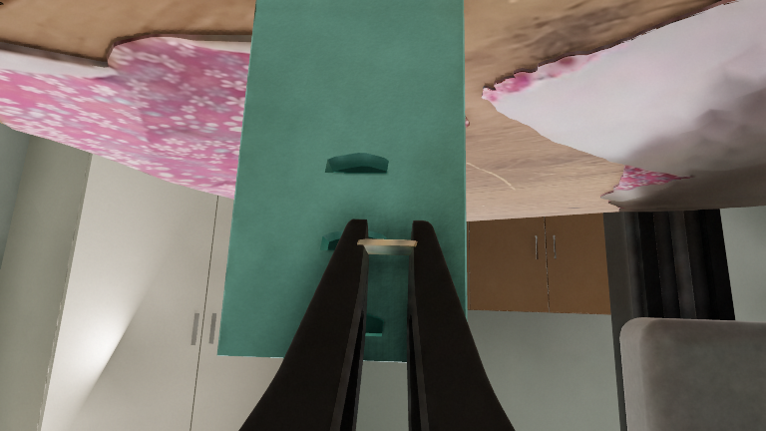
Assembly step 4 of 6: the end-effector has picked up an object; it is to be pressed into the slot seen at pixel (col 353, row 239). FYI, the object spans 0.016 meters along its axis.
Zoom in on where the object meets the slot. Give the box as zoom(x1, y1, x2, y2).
zoom(270, 120, 490, 340)
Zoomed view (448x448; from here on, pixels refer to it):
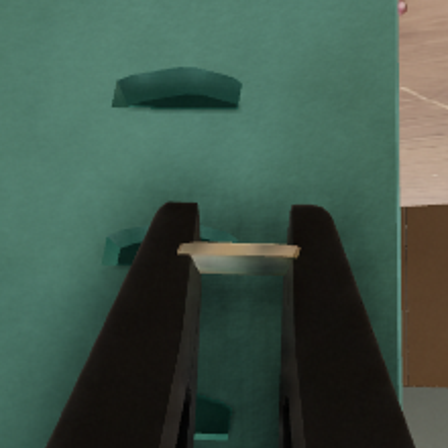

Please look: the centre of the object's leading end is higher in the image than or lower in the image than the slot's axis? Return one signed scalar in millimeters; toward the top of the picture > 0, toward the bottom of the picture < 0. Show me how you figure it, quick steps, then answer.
Leading end at (239, 268), slot at (169, 244)
Gap along the axis ≈ 9.9 mm
Pushed straight in, it lands at (240, 280)
Its miss has a component of 36.4 px toward the bottom of the picture
Scale that way ≈ 9.07 px/mm
Offset = 36.4 / 9.07 = 4.0 mm
Answer: -4.0

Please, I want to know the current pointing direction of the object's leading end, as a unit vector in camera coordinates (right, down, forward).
[0.02, 0.19, 0.98]

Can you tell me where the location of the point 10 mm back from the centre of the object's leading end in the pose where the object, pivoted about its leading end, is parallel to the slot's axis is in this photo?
(237, 254)

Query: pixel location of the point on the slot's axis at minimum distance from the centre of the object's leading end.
(160, 228)

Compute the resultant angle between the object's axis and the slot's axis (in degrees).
1 deg

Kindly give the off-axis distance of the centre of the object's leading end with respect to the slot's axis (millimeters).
8.7 mm
